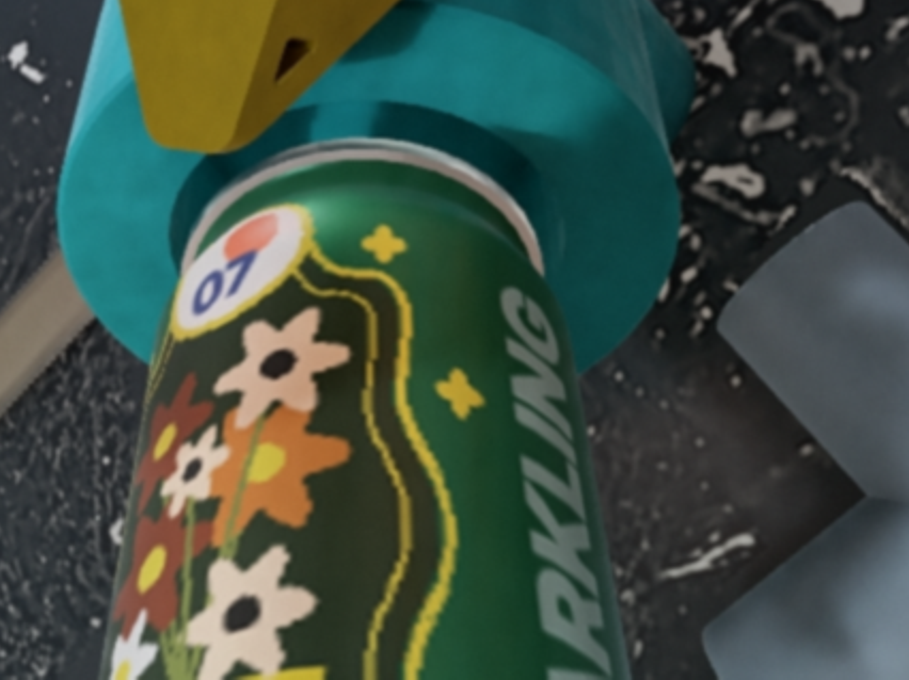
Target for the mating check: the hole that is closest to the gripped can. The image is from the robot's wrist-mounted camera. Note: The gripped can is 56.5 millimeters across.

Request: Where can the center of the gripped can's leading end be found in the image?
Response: [361, 282]
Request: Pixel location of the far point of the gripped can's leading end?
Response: [359, 408]
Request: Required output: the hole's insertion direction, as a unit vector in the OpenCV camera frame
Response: [0.04, -0.69, 0.72]
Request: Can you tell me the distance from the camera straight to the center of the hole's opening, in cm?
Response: 21.2 cm
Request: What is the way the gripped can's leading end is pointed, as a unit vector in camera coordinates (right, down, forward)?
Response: [0.02, -0.60, 0.80]
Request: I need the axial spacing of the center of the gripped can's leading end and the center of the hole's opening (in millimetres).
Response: 9.7 mm
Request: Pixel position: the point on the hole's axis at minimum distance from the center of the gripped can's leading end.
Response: [364, 297]
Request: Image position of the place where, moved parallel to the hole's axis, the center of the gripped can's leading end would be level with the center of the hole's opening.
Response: [362, 234]
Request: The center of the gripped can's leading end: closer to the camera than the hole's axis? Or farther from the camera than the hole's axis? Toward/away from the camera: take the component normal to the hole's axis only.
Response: closer
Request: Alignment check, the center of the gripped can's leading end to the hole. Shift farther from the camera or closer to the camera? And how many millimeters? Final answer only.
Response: farther, 3.2 mm
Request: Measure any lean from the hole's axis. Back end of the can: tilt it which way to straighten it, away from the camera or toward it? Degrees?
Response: Away from the camera, 7°
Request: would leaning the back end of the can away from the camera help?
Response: yes
